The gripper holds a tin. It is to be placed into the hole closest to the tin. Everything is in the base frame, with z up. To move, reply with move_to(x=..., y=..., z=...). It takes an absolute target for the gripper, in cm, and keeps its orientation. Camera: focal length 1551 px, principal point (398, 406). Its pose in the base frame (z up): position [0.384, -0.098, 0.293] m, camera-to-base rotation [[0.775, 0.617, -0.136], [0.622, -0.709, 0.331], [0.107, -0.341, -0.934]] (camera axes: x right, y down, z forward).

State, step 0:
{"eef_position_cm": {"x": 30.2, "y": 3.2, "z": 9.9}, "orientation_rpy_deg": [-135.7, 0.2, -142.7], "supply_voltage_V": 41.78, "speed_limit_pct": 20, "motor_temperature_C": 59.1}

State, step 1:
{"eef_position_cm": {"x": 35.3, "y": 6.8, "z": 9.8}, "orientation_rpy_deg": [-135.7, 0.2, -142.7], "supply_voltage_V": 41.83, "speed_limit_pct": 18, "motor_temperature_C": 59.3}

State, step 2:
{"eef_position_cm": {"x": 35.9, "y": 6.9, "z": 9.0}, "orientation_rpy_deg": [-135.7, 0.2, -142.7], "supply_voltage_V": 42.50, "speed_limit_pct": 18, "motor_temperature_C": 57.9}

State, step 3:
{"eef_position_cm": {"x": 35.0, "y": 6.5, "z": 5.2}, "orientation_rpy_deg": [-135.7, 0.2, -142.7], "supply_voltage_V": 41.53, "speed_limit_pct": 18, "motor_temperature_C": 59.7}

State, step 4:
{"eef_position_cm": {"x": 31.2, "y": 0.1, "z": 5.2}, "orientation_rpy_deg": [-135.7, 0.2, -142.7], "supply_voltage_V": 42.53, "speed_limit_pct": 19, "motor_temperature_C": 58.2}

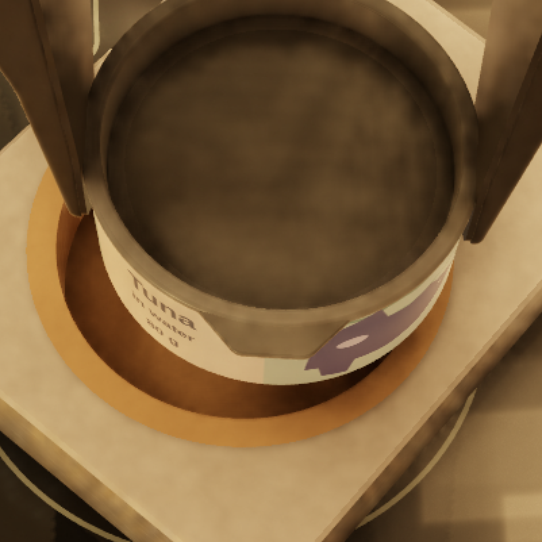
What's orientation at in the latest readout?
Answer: [-135.7, 0.2, -142.7]
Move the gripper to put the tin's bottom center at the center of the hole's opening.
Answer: move_to(x=30.8, y=-0.4, z=4.4)
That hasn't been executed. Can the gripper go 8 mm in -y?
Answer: move_to(x=31.2, y=-0.7, z=5.2)
